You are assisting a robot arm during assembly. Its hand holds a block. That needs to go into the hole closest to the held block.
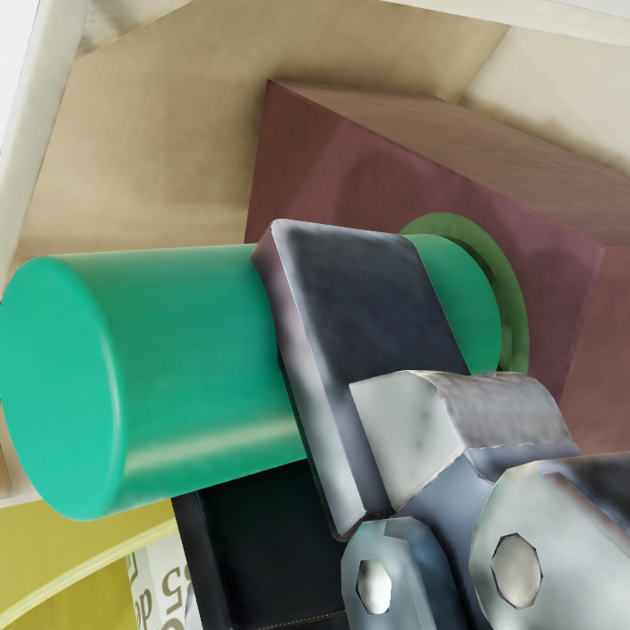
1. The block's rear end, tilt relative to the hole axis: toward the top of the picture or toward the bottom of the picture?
Down

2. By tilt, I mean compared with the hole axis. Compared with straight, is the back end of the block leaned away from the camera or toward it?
Toward the camera

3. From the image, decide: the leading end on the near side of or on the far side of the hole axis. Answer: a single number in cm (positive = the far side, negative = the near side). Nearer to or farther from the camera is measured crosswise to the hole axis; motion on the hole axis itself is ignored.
-0.9

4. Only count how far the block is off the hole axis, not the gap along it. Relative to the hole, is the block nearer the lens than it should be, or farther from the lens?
Nearer

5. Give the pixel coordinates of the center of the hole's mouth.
[442, 333]

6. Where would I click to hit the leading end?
[433, 324]

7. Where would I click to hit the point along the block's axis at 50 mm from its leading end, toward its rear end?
[140, 383]

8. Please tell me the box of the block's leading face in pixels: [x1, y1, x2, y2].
[370, 234, 504, 414]

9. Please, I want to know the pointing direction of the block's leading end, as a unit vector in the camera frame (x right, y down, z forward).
[0.66, -0.12, 0.74]

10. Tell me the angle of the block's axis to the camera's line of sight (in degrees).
44 degrees

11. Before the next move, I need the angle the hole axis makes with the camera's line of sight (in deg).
49 degrees

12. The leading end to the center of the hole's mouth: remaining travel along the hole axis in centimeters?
1.0 cm

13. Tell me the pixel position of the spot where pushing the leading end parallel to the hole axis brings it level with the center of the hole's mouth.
[477, 319]
